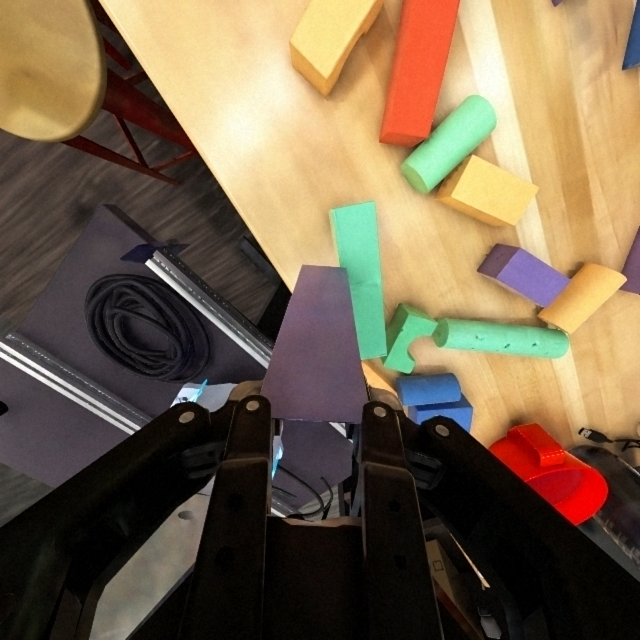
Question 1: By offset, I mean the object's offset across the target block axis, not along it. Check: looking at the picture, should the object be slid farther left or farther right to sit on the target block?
Farther right
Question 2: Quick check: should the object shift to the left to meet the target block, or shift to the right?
It should shift to the right.
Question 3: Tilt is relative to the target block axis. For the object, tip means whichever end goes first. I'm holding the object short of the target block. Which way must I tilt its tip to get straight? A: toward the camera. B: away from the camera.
B
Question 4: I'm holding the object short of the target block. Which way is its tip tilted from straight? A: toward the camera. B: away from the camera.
A
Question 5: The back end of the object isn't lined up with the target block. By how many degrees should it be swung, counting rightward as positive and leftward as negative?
+3°
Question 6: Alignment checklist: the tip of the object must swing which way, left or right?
left
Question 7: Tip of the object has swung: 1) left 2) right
2
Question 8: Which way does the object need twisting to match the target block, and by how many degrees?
Counterclockwise, 14°
